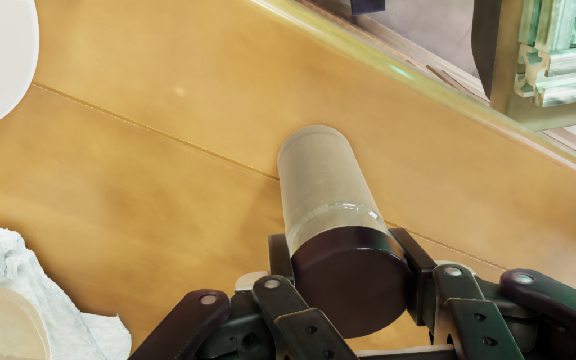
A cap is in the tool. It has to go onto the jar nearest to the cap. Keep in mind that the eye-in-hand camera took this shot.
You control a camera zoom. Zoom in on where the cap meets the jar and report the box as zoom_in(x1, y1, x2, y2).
zoom_in(270, 160, 470, 360)
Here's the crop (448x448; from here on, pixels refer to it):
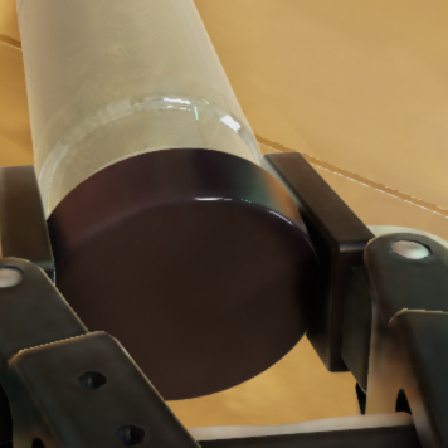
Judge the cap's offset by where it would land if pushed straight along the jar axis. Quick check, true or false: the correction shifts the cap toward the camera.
False
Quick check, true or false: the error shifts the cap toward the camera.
True
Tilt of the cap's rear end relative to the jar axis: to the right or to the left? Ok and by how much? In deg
0°
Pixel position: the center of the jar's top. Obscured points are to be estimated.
(163, 234)
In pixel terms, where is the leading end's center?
(168, 253)
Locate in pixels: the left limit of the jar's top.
(55, 261)
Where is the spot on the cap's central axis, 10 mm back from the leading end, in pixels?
(180, 299)
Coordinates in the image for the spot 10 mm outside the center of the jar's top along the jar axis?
(175, 276)
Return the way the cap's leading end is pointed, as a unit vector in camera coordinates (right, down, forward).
[-0.08, -0.52, 0.85]
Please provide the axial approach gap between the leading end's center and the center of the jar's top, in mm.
7.3
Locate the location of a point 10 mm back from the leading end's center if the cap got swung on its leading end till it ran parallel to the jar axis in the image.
(180, 299)
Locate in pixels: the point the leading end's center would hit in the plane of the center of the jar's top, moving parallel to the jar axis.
(159, 223)
